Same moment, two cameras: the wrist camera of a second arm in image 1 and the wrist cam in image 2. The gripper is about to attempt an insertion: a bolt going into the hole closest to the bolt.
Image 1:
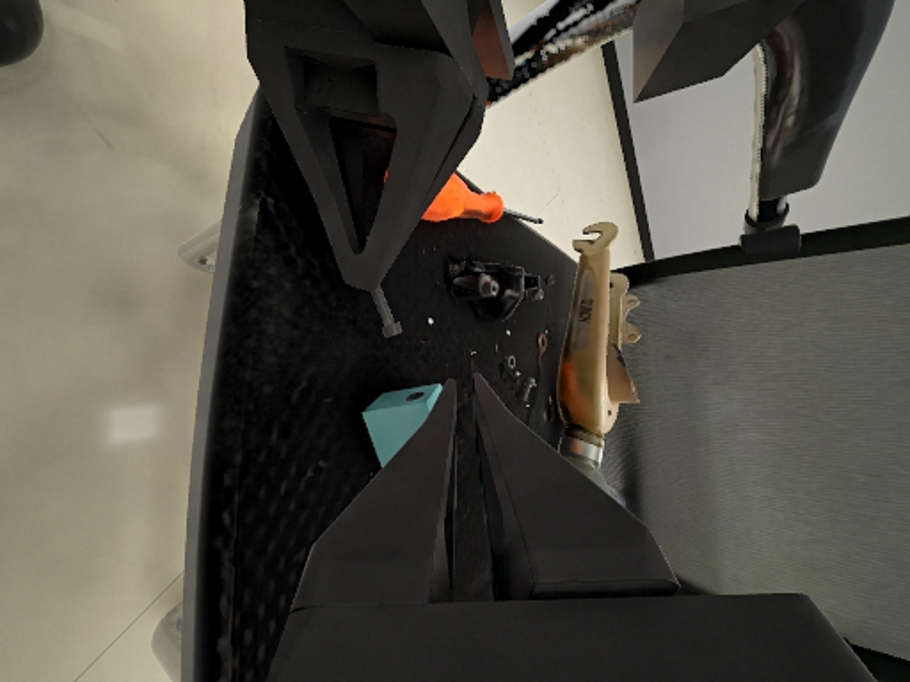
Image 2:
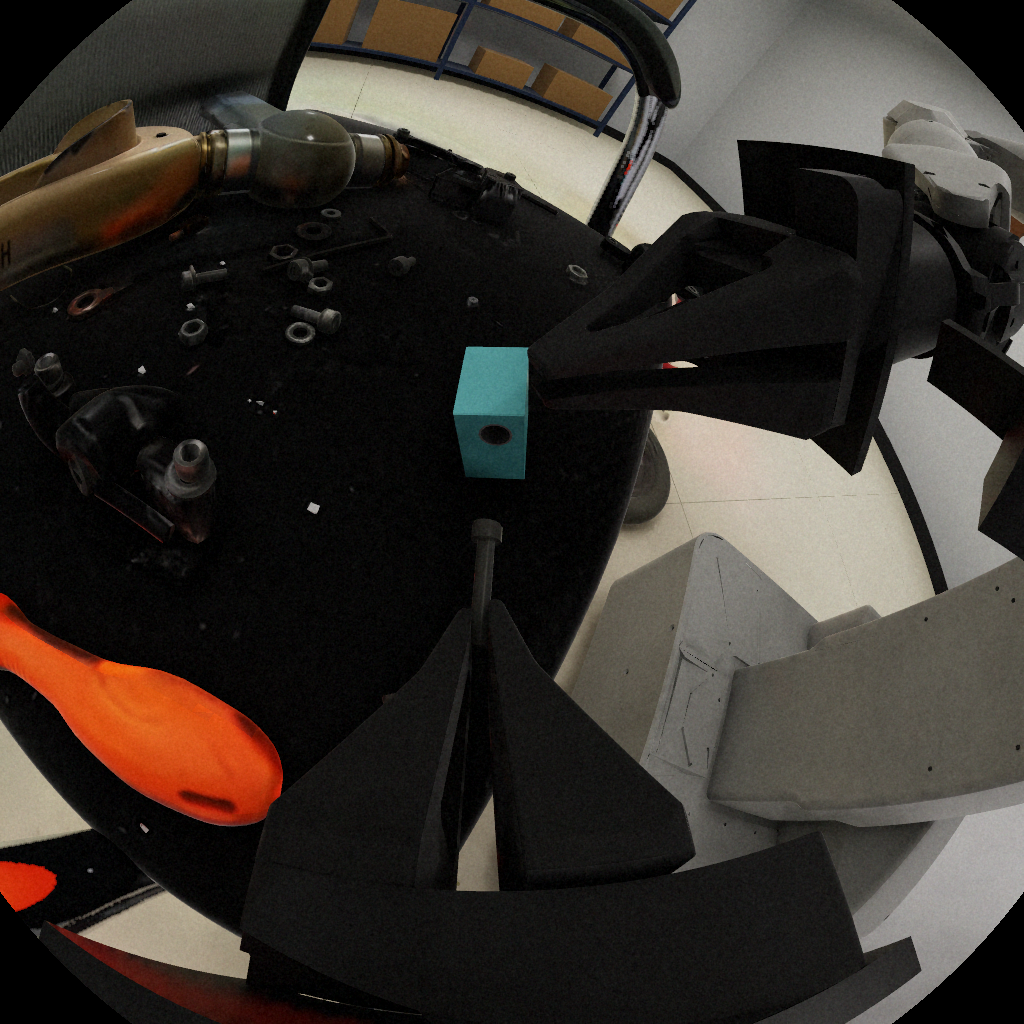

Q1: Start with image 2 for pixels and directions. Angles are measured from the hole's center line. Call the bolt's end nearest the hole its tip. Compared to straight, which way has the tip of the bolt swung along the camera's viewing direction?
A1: Toward the camera
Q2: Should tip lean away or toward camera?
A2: away
